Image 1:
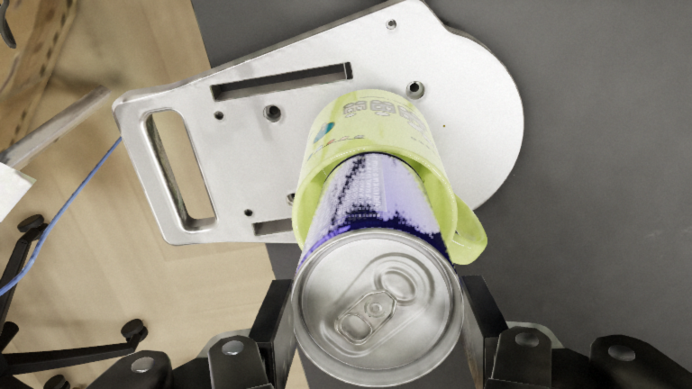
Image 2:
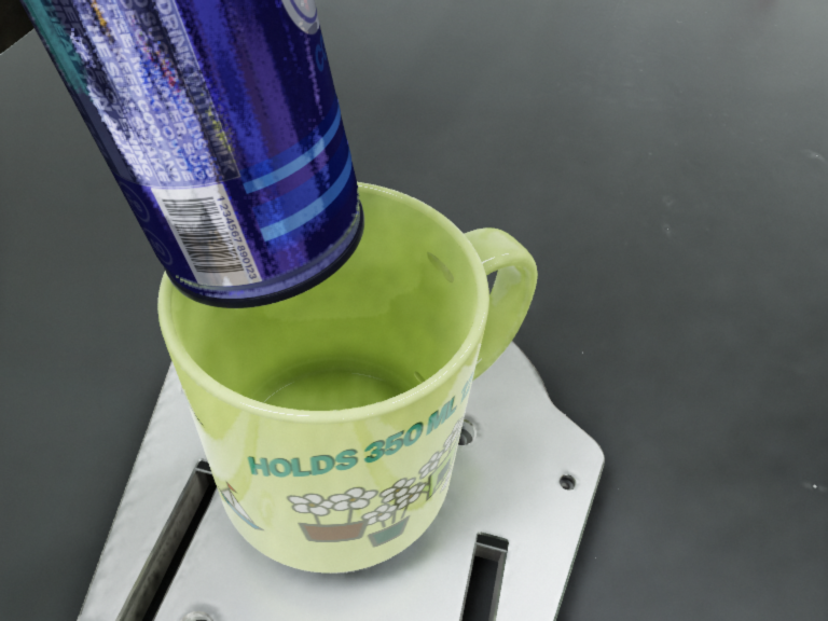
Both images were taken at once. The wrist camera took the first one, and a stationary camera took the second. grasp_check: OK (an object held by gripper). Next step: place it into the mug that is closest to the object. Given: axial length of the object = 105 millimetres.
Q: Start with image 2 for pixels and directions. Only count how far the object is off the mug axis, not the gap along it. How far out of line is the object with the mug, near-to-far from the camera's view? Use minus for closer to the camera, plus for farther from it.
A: +8.3 mm
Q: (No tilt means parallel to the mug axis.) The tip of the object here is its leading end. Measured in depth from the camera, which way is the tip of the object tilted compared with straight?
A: Toward the camera
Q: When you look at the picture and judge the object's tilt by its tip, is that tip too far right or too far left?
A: The tip is too far right.
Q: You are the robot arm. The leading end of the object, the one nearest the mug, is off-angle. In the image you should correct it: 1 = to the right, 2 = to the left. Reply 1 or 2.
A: 2
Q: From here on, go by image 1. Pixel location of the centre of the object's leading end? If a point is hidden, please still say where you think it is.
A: (373, 203)
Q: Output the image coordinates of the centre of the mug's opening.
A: (374, 222)
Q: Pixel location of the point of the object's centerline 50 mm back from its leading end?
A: (374, 242)
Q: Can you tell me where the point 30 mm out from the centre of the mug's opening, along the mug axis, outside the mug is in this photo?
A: (376, 255)
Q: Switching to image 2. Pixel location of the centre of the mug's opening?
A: (327, 280)
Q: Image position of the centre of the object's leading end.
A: (265, 236)
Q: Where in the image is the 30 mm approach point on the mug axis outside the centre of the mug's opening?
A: (323, 191)
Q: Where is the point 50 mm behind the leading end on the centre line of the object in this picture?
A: (195, 50)
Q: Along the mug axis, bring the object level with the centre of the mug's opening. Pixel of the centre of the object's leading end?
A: (269, 263)
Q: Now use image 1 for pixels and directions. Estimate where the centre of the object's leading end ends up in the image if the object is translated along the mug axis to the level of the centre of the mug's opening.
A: (372, 193)
